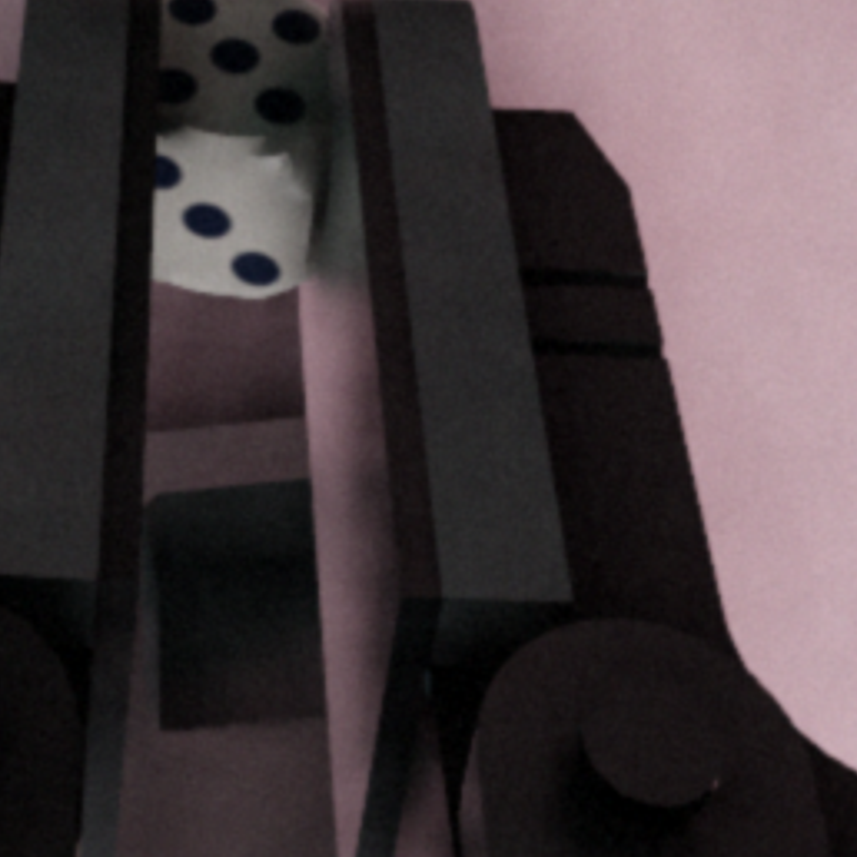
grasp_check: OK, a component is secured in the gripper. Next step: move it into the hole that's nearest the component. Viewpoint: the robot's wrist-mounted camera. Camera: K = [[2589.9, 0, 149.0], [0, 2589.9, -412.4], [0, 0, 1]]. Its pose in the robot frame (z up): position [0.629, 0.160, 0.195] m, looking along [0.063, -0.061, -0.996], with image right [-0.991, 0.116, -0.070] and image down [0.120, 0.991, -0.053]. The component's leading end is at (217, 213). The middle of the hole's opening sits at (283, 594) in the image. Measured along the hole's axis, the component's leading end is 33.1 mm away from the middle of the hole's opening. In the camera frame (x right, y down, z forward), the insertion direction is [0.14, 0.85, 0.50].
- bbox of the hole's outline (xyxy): [142, 467, 439, 733]
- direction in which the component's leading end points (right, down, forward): [-0.06, 0.82, 0.57]
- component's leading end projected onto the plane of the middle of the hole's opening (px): (286, 620)
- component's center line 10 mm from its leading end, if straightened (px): (193, 69)
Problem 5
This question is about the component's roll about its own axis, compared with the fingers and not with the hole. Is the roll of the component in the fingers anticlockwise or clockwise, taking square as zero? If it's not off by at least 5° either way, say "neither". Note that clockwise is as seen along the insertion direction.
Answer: clockwise
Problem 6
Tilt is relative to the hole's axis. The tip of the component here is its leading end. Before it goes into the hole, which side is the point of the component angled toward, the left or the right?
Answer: It's angled toward the left.
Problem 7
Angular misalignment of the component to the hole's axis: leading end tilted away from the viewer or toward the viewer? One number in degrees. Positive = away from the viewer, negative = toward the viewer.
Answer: 5
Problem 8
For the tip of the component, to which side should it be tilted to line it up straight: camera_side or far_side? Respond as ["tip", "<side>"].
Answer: ["tip", "camera_side"]
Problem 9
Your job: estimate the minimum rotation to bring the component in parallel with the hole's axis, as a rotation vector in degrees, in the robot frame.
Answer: [4, 6, 9]
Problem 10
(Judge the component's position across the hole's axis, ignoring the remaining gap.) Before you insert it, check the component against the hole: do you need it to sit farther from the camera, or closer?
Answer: Farther
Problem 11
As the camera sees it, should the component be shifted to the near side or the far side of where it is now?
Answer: the far side
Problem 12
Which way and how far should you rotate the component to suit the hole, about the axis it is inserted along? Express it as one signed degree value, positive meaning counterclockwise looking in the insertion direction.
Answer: +12°
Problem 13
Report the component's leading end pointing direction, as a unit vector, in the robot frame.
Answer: [0.19, 0.77, -0.61]
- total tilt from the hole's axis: 12°
